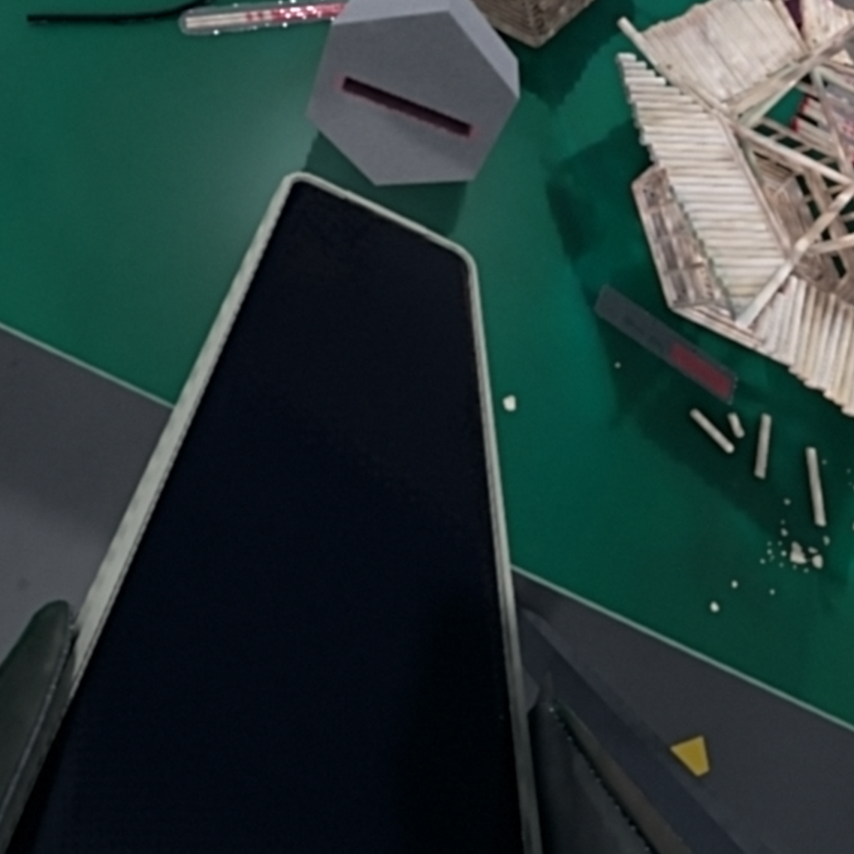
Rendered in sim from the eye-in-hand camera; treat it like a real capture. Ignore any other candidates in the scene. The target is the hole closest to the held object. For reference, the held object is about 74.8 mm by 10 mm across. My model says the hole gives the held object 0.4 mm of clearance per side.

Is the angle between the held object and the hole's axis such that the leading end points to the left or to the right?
Left
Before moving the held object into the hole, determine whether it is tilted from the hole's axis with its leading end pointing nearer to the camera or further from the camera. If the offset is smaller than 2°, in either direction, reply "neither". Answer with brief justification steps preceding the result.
Leading end at (381, 218)
50 mm back along its center line: (365, 334)
If it were straight, that would be at (344, 344)
The difference has a component of 12.6 px nearer to the camera
At about 2.18 px/mm, that's 12.6 / 2.18 = 5.8 mm
Its tail end leans asin(5.8 / 50) = 7° that way, so its leading end points further from the camera
=> Further
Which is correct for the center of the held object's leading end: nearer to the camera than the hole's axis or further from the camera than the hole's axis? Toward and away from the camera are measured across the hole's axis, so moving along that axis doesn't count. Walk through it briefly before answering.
Leading end at (381, 218), hole at (407, 108)
Gap along the axis ≈ 102.9 mm
Pushed straight in, it lands at (420, 84)
Its miss has a component of 26.7 px nearer to the camera
Scale that way ≈ 1.6 px/mm
Offset = 26.7 / 1.6 = 16.7 mm
=> Nearer
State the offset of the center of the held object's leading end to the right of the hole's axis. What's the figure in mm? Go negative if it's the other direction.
3.1
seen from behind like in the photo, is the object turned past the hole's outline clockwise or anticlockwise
clockwise
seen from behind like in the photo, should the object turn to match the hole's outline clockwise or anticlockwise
anticlockwise
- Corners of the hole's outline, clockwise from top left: (344, 74), (475, 125), (467, 140), (339, 91)
